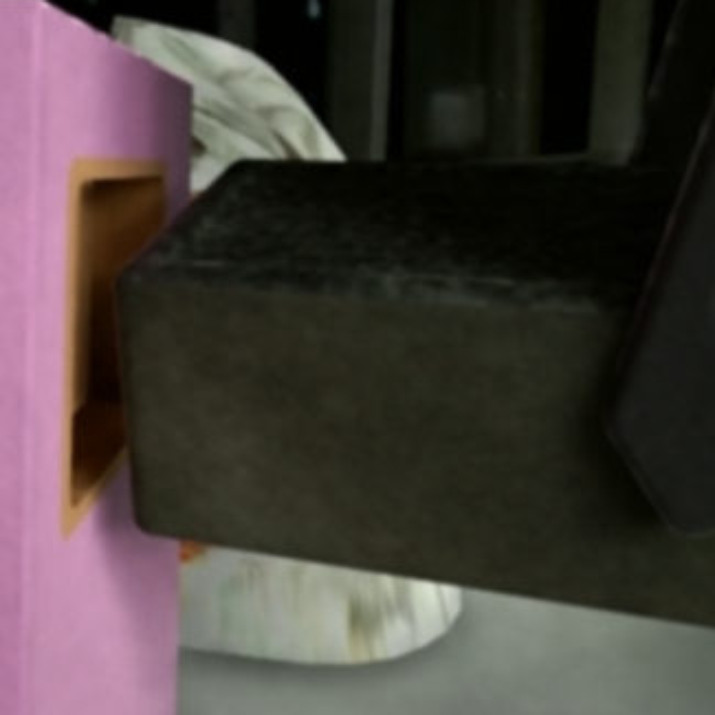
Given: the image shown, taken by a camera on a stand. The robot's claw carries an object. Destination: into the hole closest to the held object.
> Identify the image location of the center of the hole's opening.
(125, 314)
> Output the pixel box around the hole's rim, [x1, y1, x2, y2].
[69, 175, 164, 516]
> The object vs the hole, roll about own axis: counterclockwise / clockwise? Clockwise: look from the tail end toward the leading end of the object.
Counterclockwise
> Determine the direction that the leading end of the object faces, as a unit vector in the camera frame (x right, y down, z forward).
[-0.93, -0.04, 0.37]
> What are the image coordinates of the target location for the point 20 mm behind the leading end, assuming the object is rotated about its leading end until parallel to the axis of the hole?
(347, 333)
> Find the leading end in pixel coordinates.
(185, 323)
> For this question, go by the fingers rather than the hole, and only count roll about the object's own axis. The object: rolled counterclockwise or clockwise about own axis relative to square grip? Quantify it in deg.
11° counterclockwise
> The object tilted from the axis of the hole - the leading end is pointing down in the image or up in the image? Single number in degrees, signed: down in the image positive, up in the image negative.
-1
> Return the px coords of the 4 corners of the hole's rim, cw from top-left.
(76, 179), (164, 175), (157, 404), (69, 516)
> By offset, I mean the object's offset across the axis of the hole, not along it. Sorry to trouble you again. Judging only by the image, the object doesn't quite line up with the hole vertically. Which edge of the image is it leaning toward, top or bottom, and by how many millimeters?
Bottom, 0.7 mm
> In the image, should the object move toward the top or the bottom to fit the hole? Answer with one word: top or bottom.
top
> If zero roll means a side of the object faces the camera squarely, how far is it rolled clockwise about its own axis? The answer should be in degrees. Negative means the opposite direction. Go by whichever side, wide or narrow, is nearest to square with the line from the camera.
-25
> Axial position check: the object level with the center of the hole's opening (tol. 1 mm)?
No
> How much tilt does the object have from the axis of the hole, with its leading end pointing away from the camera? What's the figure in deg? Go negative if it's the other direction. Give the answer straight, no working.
9
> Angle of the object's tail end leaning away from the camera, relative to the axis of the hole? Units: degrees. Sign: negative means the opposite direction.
-9
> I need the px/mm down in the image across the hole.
7.8
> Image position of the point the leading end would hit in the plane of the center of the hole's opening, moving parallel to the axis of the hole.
(125, 319)
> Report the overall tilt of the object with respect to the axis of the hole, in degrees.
9
